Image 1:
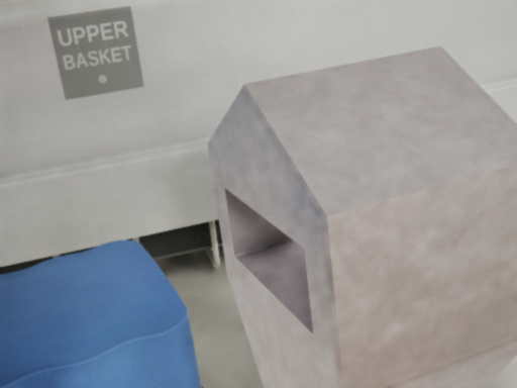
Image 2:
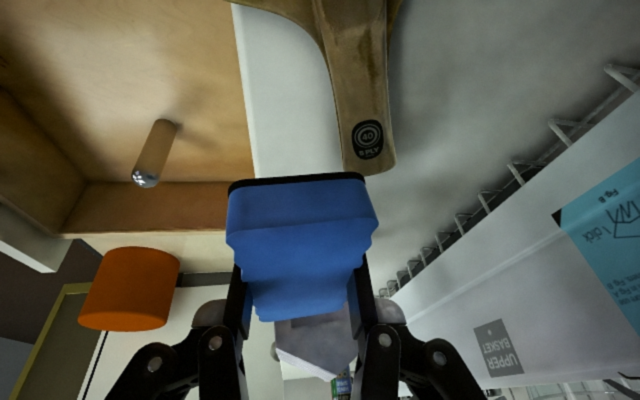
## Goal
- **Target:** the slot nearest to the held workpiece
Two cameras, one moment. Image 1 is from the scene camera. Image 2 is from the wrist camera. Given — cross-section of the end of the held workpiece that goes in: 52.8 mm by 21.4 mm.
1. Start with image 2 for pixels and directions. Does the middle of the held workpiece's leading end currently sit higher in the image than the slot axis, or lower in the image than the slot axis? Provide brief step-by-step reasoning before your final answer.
Leading end at x=300, y=300, slot at x=325, y=306
Gap along the axis ≈ 30.2 mm
Pushed straight in, it lands at x=300, y=312
Its miss has a component of 6.0 px toward the bottom of the picture
Scale that way ≈ 1.4 px/mm
Offset = 6.0 / 1.4 = 4.3 mm
Answer: lower
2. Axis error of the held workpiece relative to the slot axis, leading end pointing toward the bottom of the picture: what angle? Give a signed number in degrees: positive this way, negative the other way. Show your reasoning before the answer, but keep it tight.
Leading end at x=300, y=300
50 mm back along its center line: x=301, y=267
If it were straight, that would be at x=302, y=270
The difference has a component of 2.8 px toward the top of the picture
At about 1.89 px/mm, that's 2.8 / 1.89 = 1.5 mm
Its back end leans asin(1.5 / 50) = 2° that way, so its leading end points toward the bottom of the picture
Answer: 2
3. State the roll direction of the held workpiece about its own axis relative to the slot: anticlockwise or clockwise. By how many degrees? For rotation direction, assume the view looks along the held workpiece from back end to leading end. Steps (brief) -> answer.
Across its leading end, its midline runs from x=265, y=305 to x=335, y=294
Matched to the slot, that would run from x=265, y=305 to x=335, y=295
So it's rolled about 0°
Answer: 0°
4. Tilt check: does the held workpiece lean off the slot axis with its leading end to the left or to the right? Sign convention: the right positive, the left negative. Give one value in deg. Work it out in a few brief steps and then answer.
Leading end at x=300, y=300
50 mm back along its center line: x=301, y=267
If it were straight, that would be at x=302, y=270
The difference has a component of 1.5 px to the left
At about 1.98 px/mm, that's 1.5 / 1.98 = 0.8 mm
Its back end leans asin(0.8 / 50) = 1° that way, so its leading end points to the right
Answer: 1
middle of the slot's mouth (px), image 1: x=264, y=253
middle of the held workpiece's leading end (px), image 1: x=172, y=312
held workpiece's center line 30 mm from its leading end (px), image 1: x=35, y=358
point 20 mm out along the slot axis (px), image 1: x=191, y=273
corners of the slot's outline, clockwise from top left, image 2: x=288, y=297, x=355, y=287, x=362, y=316, x=291, y=328
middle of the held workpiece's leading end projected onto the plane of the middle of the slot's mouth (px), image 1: x=294, y=276
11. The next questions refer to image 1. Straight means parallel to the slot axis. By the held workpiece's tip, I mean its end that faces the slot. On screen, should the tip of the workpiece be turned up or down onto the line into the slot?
down
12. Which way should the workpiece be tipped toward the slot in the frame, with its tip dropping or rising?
dropping
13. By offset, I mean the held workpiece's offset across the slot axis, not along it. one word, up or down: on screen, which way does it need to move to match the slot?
up
